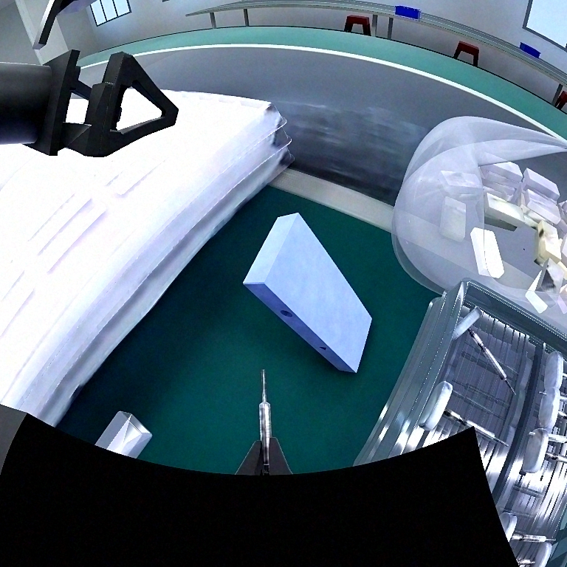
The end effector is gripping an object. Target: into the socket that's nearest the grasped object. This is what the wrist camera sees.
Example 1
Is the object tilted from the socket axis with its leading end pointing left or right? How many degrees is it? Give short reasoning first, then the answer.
Leading end at (263, 369)
50 mm back along its center line: (267, 462)
If it were straight, that would be at (226, 454)
The difference has a component of 40.9 px right
At about 1.97 px/mm, that's 40.9 / 1.97 = 20.8 mm
Its tail end leans asin(20.8 / 50) = 25° that way, so its leading end points left
So: 25° left
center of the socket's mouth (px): (286, 313)
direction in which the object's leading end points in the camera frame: [-0.06, -0.89, 0.46]
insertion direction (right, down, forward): [0.36, -0.82, 0.45]
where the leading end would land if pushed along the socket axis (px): (286, 313)
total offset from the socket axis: 0.2 mm
